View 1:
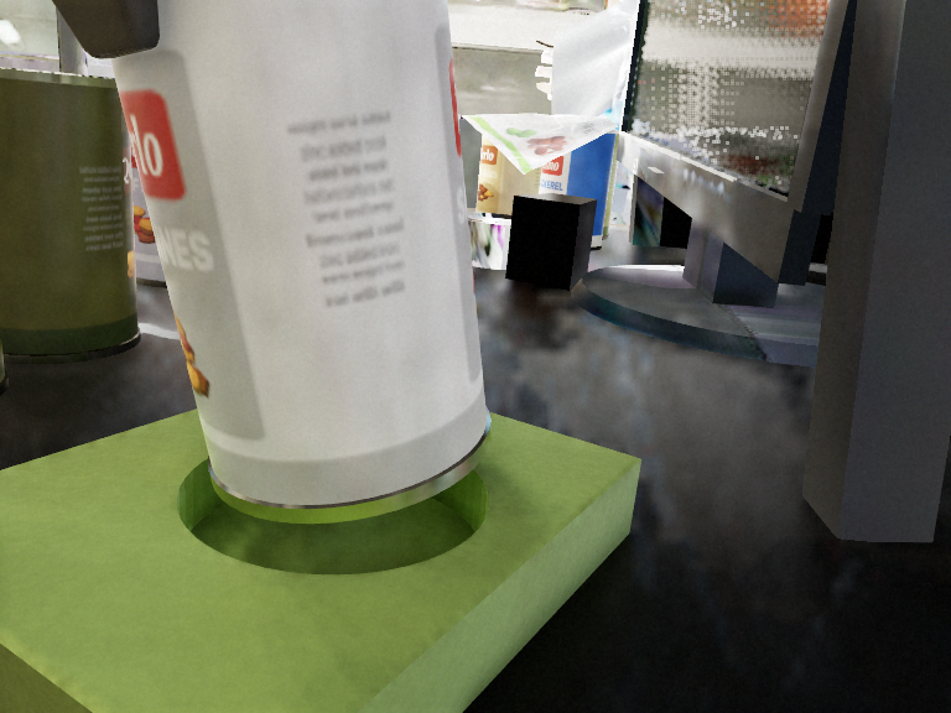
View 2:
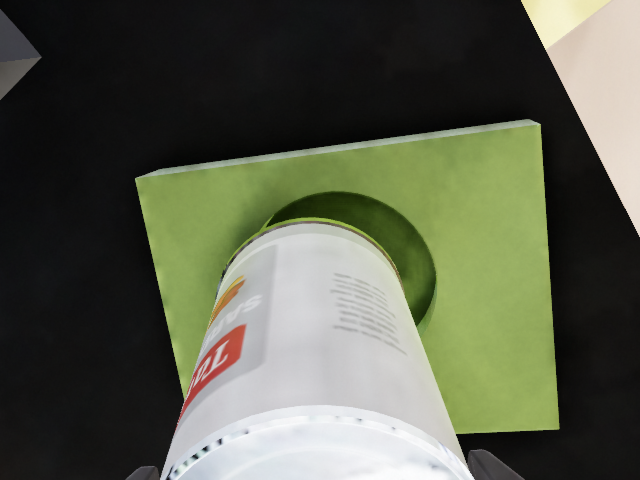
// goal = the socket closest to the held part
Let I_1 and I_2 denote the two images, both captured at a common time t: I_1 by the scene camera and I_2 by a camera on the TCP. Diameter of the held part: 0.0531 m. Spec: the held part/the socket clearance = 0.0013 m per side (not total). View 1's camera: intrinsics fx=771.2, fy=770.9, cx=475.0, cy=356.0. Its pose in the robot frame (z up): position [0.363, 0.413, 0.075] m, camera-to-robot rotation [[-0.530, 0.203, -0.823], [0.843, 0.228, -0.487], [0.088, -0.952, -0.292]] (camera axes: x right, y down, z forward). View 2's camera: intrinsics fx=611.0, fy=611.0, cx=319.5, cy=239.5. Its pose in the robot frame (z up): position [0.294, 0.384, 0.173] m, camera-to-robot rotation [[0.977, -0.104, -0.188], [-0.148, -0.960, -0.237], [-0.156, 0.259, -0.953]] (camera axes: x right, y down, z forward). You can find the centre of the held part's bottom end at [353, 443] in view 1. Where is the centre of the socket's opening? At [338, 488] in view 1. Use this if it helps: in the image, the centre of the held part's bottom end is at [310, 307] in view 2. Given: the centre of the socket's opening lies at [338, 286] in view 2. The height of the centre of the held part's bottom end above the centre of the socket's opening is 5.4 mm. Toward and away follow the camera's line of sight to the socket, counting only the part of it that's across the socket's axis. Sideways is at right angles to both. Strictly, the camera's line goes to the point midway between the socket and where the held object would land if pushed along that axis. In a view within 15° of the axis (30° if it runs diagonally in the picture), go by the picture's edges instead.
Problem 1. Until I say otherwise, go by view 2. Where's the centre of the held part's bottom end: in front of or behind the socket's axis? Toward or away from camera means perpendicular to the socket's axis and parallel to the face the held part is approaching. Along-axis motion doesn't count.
Behind
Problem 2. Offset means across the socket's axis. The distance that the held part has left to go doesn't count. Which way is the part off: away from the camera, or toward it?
away
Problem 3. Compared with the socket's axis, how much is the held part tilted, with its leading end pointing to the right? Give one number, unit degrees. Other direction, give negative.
-11
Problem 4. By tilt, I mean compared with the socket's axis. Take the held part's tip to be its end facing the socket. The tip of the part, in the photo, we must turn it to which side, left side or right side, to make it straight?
right
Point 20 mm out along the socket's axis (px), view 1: [342, 386]
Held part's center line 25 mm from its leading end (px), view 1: [333, 321]
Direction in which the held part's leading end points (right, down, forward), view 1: [0.09, 0.92, 0.37]
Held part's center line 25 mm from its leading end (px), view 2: [311, 352]
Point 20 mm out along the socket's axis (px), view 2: [328, 312]
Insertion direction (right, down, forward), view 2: [0.16, -0.26, 0.95]
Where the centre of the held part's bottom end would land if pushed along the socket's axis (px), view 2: [313, 300]
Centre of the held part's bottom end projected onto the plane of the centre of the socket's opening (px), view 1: [352, 469]
